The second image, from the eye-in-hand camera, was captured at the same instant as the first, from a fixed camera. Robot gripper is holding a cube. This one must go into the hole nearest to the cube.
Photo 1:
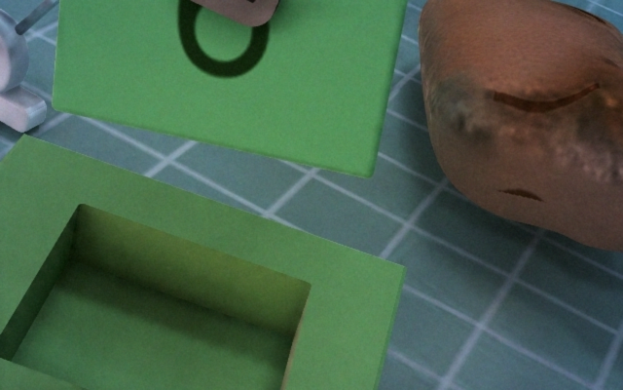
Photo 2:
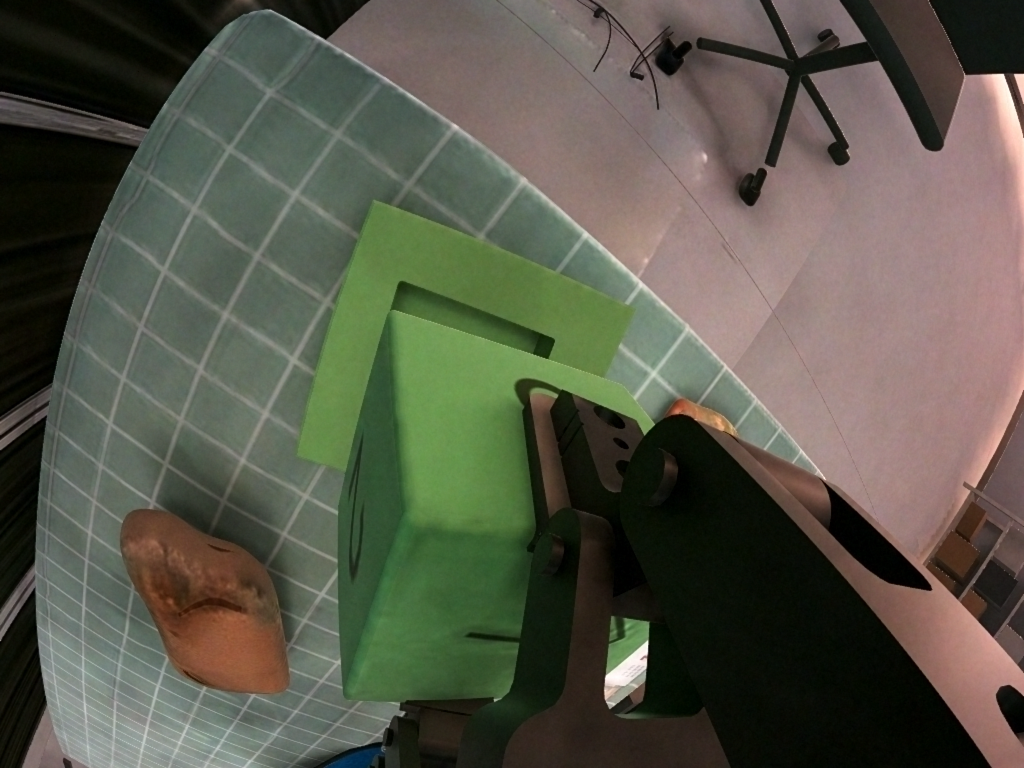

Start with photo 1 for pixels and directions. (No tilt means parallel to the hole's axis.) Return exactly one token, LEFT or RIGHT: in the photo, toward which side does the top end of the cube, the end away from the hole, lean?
LEFT

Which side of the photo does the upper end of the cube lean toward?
The left.

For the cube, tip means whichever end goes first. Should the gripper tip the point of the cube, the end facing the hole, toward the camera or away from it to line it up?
Away from it

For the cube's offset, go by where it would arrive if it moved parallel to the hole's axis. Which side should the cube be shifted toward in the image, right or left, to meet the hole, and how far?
Left, 4 mm

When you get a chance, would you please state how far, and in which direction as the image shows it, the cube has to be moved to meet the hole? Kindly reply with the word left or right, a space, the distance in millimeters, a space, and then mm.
left 4 mm

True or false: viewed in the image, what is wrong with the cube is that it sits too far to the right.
True

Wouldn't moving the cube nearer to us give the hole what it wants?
No

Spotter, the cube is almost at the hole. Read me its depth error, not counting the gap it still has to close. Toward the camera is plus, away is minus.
+9 mm

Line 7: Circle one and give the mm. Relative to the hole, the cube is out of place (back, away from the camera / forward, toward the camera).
Forward, toward the camera, 9 mm
